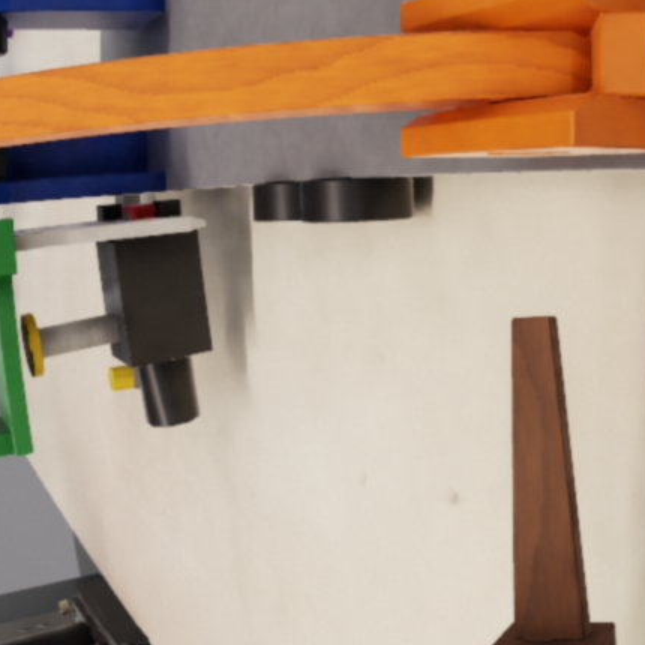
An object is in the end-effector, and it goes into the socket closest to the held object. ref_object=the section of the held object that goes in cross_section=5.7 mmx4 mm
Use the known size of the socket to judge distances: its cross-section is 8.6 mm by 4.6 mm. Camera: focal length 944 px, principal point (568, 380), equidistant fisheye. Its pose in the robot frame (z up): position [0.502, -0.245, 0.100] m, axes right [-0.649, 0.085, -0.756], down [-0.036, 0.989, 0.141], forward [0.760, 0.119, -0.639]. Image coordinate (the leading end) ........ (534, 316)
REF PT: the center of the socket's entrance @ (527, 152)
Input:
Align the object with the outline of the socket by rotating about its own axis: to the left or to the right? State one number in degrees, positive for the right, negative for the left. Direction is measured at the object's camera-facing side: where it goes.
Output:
+15
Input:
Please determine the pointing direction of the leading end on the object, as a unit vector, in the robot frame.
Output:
[0.04, -1.00, -0.07]
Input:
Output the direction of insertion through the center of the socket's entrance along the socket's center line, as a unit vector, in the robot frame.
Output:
[-0.11, -0.99, 0.02]
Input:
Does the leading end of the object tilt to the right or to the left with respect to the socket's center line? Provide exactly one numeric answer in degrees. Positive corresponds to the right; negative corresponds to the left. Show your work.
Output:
Leading end at (534, 316)
30 mm back along its center line: (548, 559)
If it were straight, that would be at (542, 547)
The difference has a component of 5.2 px to the right
At about 7.89 px/mm, that's 5.2 / 7.89 = 0.7 mm
Its back end leans asin(0.7 / 30) = 1° that way, so its leading end points to the left
So: -1
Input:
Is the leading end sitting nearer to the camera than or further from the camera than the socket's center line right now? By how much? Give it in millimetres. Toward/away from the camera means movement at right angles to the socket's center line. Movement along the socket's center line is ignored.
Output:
Unclear from this view: probably between 13.0 mm nearer and 11.0 mm further. A closer look or another angle would help.
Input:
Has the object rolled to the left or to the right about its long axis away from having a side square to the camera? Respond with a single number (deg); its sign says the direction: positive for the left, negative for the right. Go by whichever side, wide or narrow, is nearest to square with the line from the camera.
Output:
+14
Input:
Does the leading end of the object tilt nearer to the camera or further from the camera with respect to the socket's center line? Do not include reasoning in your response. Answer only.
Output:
Further
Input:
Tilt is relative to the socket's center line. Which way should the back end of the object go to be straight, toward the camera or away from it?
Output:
Away from the camera, by 10°.
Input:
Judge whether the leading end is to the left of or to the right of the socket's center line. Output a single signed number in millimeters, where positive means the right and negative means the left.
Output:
+0.2
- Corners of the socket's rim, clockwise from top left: (489, 152), (565, 150), (563, 151), (491, 154)
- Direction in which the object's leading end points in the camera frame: [-0.05, -1.00, -0.04]
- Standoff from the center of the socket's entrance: 19.9 mm
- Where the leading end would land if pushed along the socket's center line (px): (529, 152)
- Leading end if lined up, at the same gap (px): (532, 317)
